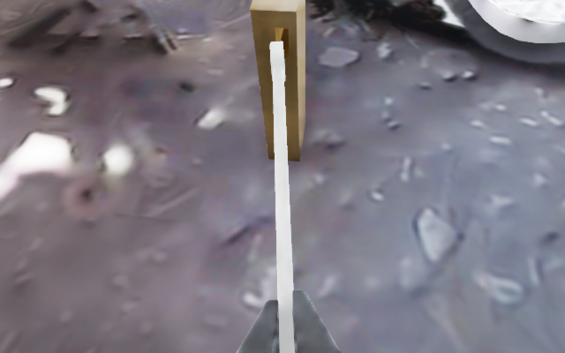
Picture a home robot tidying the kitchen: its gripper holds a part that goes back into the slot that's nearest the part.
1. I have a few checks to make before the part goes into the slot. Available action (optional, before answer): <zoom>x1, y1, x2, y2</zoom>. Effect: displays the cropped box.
<zoom>160, 0, 370, 210</zoom>
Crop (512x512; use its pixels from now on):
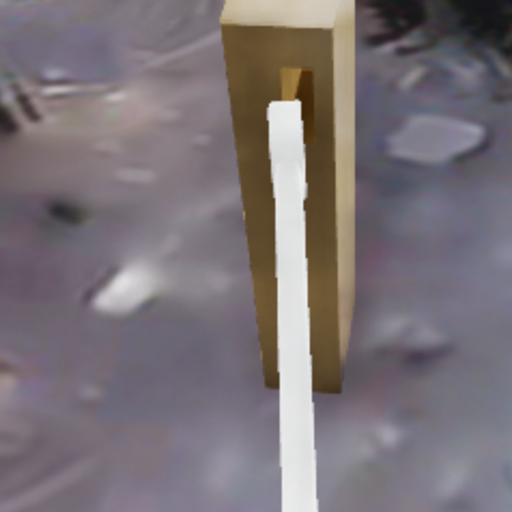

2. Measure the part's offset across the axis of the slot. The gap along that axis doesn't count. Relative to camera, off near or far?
Near

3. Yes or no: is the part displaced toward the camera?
Yes

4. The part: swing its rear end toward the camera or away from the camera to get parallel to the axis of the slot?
away

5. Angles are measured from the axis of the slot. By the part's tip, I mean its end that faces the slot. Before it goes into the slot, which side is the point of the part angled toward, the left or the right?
It's angled toward the left.

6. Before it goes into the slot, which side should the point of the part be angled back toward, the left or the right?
It should be angled back toward the right.
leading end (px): (286, 120)
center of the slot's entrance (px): (298, 106)
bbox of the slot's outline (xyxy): [280, 67, 315, 143]
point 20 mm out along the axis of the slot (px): (281, 183)
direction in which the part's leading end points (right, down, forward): [-0.03, -0.83, 0.56]
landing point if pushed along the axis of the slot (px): (296, 76)
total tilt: 10°
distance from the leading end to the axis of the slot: 6 mm
